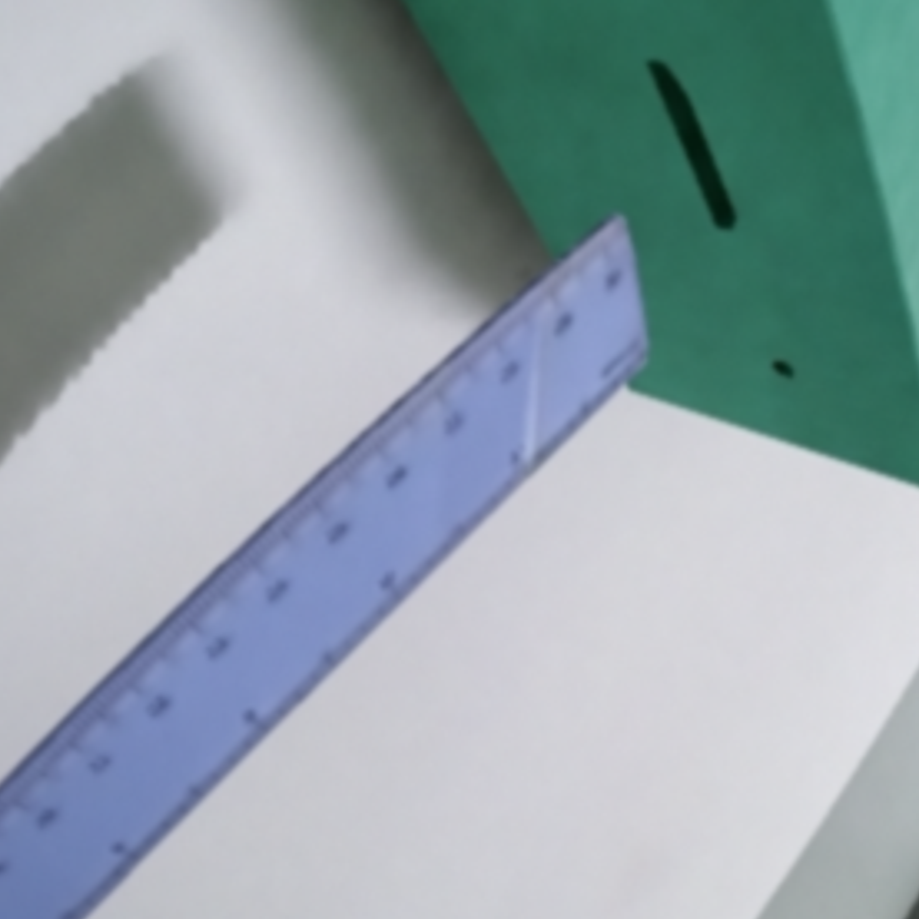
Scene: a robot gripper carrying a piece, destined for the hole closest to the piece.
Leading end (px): (638, 286)
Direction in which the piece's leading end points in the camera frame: [0.66, -0.66, 0.36]
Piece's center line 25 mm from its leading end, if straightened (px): (539, 416)
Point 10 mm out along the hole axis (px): (662, 192)
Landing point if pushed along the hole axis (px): (721, 180)

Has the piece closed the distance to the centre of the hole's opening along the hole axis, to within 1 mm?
No
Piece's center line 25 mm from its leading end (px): (519, 396)

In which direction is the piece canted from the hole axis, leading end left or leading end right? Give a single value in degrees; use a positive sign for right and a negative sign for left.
+9

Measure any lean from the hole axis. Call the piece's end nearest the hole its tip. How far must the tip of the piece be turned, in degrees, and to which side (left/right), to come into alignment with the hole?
9 degrees, left

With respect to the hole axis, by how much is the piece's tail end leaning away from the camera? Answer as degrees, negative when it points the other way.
-1

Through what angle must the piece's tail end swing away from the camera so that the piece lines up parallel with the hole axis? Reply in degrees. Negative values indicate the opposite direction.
+1

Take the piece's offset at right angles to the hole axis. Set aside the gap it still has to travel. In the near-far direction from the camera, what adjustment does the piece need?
Move it nearer the camera.

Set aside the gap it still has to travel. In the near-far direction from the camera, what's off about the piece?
It's too far from the camera.

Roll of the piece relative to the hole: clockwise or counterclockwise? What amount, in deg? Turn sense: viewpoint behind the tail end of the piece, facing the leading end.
11 degrees clockwise

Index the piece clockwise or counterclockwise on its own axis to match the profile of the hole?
Counterclockwise
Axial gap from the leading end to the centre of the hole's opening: 23.9 mm
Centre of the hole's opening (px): (697, 150)
